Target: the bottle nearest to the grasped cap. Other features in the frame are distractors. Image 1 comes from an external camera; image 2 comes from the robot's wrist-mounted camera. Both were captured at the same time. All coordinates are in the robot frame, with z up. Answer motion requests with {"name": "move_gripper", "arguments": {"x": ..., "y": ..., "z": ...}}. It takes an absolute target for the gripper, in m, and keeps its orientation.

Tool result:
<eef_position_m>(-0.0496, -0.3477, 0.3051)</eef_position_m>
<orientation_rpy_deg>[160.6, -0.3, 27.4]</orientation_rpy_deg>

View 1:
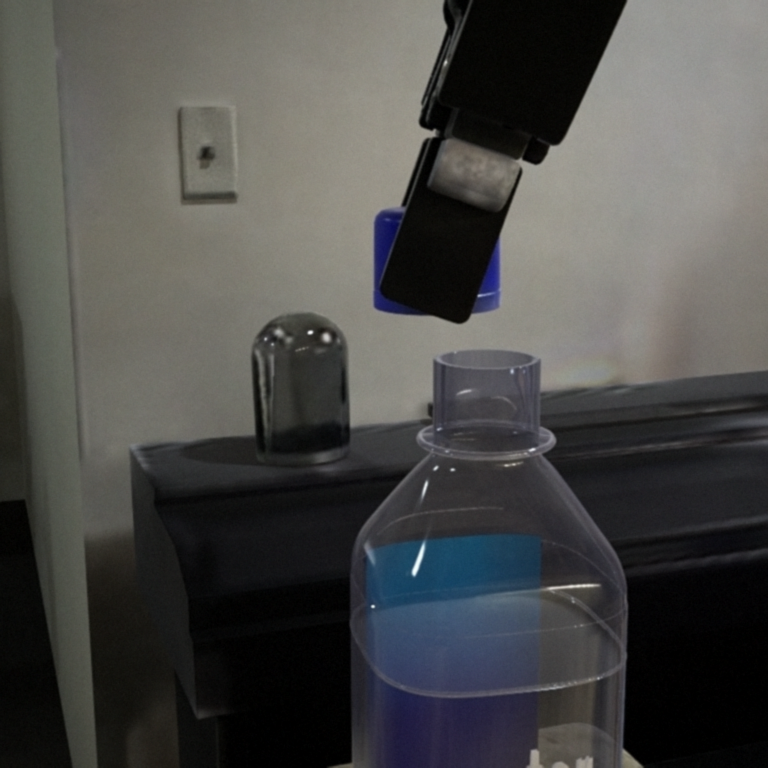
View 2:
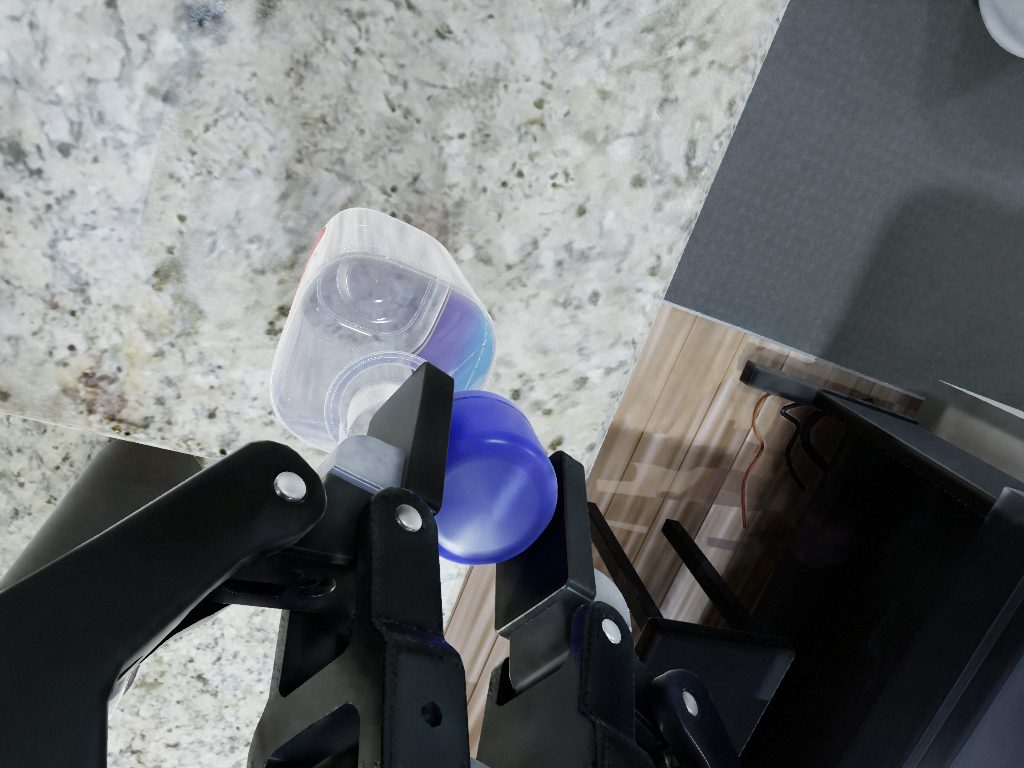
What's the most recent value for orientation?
[160.6, -0.3, 27.4]

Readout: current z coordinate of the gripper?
0.3051

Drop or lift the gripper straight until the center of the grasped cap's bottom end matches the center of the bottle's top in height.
{"name": "move_gripper", "arguments": {"x": -0.0496, "y": -0.3477, "z": 0.2944}}

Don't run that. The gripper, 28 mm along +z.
{"name": "move_gripper", "arguments": {"x": -0.0496, "y": -0.3477, "z": 0.3331}}
